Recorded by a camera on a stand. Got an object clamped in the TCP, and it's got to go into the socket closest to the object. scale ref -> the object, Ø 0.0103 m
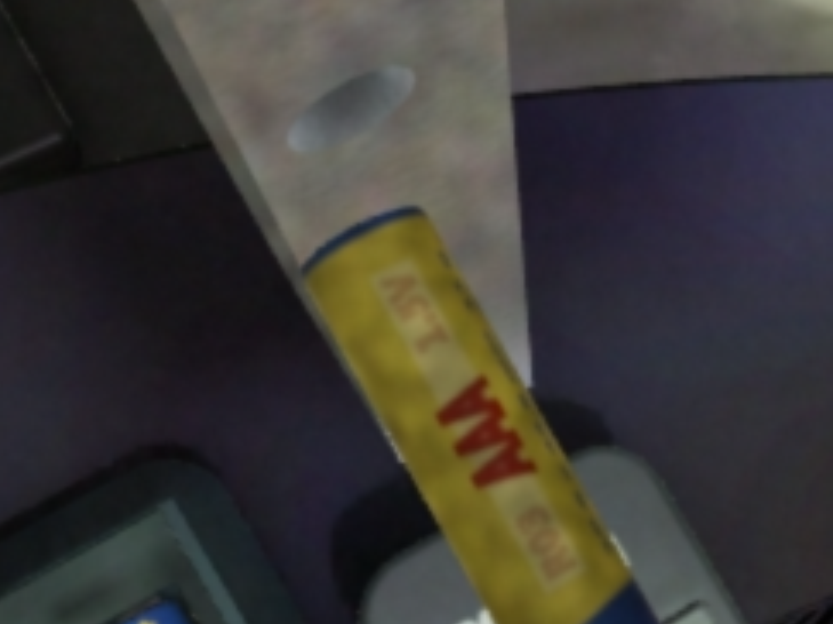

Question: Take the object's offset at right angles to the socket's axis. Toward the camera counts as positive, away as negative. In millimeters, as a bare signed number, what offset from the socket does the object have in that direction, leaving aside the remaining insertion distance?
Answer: 8.1
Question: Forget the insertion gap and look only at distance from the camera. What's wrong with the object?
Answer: Too close to the camera.
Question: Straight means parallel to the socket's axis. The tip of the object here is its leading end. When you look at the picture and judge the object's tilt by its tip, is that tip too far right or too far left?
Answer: The tip is too far right.
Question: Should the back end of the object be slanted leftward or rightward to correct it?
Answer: It should be slanted rightward.
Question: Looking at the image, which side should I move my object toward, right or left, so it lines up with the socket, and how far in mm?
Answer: Right, 4.7 mm
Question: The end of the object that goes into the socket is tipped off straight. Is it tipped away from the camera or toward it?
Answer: toward
